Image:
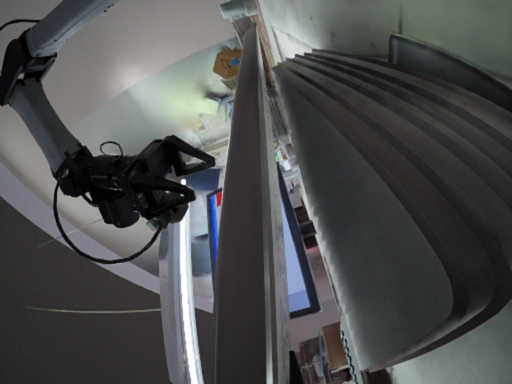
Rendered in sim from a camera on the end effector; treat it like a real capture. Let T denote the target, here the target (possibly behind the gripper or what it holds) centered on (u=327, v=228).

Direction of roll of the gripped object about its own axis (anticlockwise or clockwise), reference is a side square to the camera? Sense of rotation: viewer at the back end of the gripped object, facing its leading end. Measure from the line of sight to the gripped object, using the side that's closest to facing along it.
anticlockwise
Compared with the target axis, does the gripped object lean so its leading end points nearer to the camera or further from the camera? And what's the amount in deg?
4 degrees further
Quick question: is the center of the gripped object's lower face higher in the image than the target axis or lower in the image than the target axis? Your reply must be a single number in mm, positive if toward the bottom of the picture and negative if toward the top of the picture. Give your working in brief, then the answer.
Leading end at (282, 231), target at (327, 228)
Gap along the axis ≈ 32.8 mm
Pushed straight on, it lands at (328, 216)
Its miss has a component of 11.2 px toward the top of the picture
Scale that way ≈ 1.36 px/mm
Offset = 11.2 / 1.36 = 8.2 mm
Final answer: -8.2
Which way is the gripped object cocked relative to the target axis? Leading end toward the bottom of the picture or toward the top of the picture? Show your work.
Leading end at (282, 231)
10 mm back along its center line: (267, 232)
If it were straight, that would be at (268, 235)
The difference has a component of 2.8 px toward the top of the picture
At about 1.44 px/mm, that's 2.8 / 1.44 = 1.9 mm
Its back end leans asin(1.9 / 10) = 11° that way, so its leading end points toward the bottom of the picture
Final answer: down
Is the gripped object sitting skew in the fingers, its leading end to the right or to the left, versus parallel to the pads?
right
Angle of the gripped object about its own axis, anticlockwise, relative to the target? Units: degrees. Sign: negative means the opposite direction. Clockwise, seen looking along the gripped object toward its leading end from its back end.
-12
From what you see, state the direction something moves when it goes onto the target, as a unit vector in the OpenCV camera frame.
[0.94, -0.30, -0.13]
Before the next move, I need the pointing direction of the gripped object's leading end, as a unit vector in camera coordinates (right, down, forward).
[0.99, -0.10, -0.11]
